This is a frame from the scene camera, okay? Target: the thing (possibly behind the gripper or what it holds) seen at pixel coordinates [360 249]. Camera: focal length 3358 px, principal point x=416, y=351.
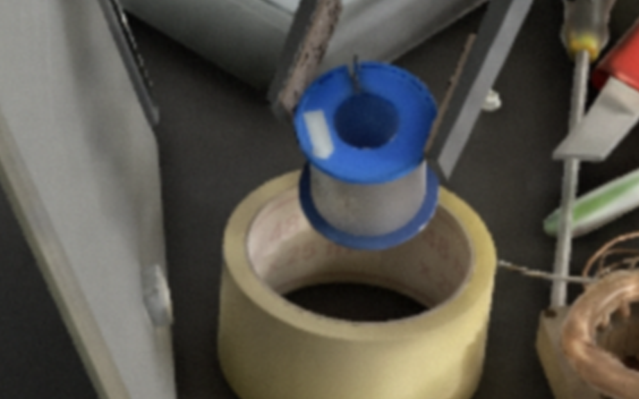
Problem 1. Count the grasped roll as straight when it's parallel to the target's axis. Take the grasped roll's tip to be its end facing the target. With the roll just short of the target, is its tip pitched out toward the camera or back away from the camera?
Back away from the camera
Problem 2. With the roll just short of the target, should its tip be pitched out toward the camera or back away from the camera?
Out toward the camera
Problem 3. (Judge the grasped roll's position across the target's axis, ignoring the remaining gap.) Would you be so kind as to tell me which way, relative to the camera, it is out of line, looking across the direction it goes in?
Away from the camera
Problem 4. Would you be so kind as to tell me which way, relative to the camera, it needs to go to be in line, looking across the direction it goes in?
Toward the camera
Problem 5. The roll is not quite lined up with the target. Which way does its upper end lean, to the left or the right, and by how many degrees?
To the left, 4°
